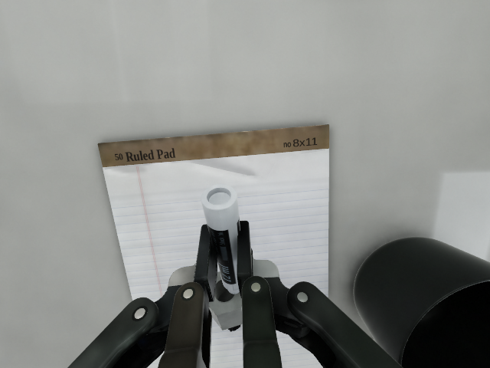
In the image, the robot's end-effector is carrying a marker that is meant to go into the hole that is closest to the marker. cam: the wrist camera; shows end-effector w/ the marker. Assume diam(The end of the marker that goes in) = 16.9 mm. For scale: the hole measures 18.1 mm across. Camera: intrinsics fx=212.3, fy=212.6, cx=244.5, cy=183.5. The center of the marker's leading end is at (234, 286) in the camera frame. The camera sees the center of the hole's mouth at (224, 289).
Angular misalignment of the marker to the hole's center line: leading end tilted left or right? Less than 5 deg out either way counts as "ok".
ok

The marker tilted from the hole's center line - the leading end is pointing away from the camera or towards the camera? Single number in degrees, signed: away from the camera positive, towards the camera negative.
-0.7

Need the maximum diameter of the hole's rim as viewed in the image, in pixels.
24 px

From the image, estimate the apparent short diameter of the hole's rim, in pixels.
22 px

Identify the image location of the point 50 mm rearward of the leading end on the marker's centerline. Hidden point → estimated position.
(229, 254)

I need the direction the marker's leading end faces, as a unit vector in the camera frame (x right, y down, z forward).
[0.04, 0.74, 0.67]

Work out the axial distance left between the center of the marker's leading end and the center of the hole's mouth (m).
0.003 m

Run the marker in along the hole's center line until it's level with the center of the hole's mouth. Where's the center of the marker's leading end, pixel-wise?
(234, 288)

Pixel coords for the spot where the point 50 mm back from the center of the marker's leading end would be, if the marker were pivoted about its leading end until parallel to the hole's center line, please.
(229, 255)
